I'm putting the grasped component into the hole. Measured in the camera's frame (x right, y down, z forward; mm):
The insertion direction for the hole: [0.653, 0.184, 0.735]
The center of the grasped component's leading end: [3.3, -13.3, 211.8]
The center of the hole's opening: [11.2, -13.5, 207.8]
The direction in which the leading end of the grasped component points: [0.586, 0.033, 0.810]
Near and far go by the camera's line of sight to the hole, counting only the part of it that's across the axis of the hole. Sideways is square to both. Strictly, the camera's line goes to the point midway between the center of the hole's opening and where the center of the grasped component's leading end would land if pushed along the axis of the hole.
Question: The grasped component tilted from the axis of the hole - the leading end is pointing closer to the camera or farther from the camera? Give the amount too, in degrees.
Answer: 8 degrees farther

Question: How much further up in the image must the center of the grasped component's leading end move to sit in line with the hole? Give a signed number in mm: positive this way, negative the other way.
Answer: +3

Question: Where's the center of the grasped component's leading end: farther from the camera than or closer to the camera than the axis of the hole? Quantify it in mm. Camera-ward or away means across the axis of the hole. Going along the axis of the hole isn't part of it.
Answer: 8 mm farther

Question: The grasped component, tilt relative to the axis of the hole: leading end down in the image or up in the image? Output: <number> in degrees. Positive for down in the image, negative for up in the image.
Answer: -6
